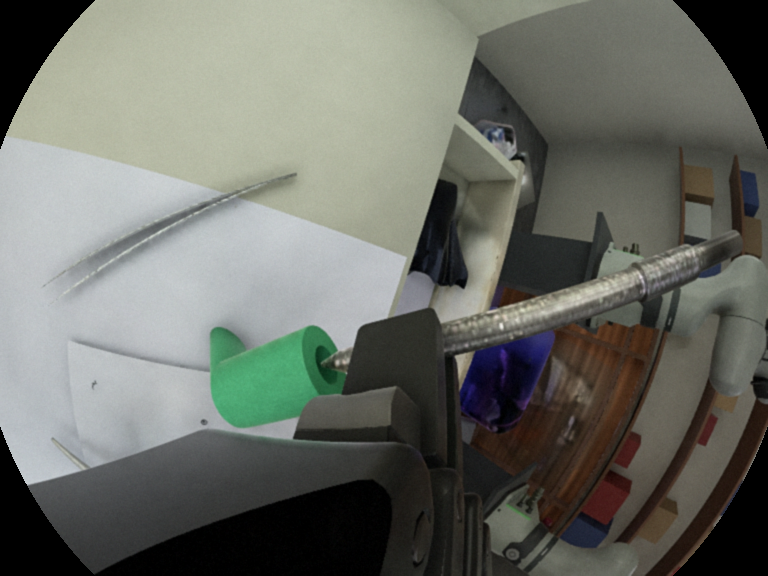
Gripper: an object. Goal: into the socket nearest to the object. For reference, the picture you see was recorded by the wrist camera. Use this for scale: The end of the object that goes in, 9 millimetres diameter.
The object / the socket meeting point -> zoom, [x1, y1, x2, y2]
[250, 310, 350, 410]
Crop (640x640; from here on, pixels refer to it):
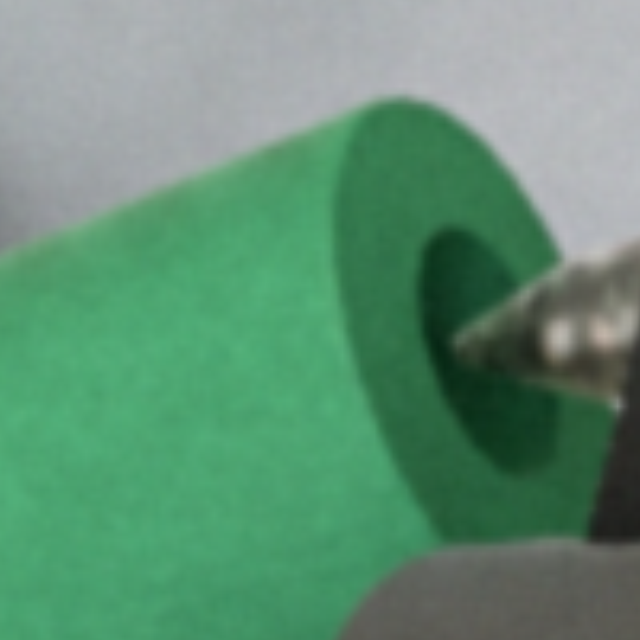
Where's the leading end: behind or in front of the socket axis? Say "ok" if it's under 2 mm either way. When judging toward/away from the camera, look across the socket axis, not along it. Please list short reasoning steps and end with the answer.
Leading end at (459, 350), socket at (491, 351)
Gap along the axis ≈ 2.7 mm
Pushed straight in, it lands at (414, 365)
Its miss has a component of 77.2 px toward the viewer
Scale that way ≈ 8.65 px/mm
Offset = 77.2 / 8.65 = 8.9 mm
Final answer: in front
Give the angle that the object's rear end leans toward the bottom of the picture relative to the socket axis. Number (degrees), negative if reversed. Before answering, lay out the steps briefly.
Leading end at (459, 350)
10 mm back along its center line: (635, 319)
If it were straight, that would be at (637, 287)
The difference has a component of 29.7 px toward the bottom of the picture
At about 21.29 px/mm, that's 29.7 / 21.29 = 1.4 mm
Its rear end leans asin(1.4 / 10) = 8° that way, so its leading end points toward the top of the picture
Final answer: +8
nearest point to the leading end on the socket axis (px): (533, 337)
